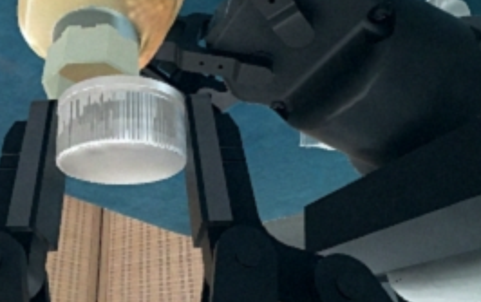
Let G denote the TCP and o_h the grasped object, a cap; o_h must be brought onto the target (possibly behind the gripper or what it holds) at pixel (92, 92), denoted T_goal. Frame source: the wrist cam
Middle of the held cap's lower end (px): [121, 108]
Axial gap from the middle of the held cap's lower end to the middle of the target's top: 8.1 mm
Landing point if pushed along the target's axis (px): [122, 87]
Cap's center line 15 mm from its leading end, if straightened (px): [120, 153]
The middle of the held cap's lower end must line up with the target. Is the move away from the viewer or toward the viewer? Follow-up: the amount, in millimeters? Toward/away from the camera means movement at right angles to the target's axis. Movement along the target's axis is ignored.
Away, 3.4 mm
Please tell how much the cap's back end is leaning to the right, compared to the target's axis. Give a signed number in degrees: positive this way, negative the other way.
2
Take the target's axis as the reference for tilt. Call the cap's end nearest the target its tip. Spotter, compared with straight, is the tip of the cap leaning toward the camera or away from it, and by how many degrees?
Toward the camera, 9°
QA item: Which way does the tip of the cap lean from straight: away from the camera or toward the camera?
The tip leans 9° toward the camera.
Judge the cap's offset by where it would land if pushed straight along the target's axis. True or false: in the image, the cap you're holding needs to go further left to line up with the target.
True
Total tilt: 9°
